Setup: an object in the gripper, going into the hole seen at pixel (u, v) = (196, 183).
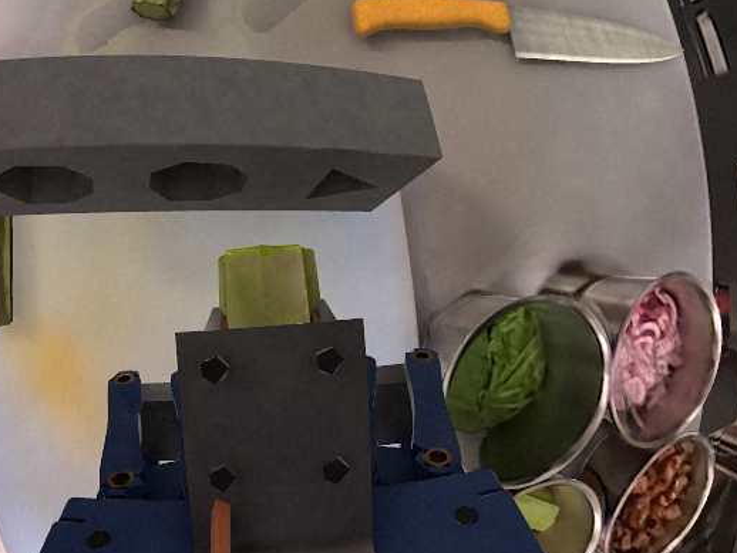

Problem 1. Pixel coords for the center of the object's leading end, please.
(263, 252)
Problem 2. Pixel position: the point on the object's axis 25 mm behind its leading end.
(268, 315)
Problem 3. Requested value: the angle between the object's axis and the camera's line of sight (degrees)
81°
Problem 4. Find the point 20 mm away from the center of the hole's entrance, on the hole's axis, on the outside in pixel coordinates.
(199, 226)
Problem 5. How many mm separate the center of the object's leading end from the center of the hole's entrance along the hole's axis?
36 mm
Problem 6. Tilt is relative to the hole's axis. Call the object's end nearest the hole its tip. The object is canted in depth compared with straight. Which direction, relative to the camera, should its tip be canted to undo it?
Away from the camera
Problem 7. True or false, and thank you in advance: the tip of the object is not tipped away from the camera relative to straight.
True
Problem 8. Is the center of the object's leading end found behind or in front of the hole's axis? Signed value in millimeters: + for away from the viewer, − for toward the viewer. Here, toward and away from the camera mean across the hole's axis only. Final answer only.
-10
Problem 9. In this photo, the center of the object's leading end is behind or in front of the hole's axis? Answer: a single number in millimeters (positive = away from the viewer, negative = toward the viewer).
-10
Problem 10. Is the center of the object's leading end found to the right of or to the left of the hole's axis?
Right
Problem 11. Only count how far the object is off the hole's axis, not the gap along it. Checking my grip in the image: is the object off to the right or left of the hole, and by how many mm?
Right, 25 mm
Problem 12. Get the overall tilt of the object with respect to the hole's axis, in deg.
5°
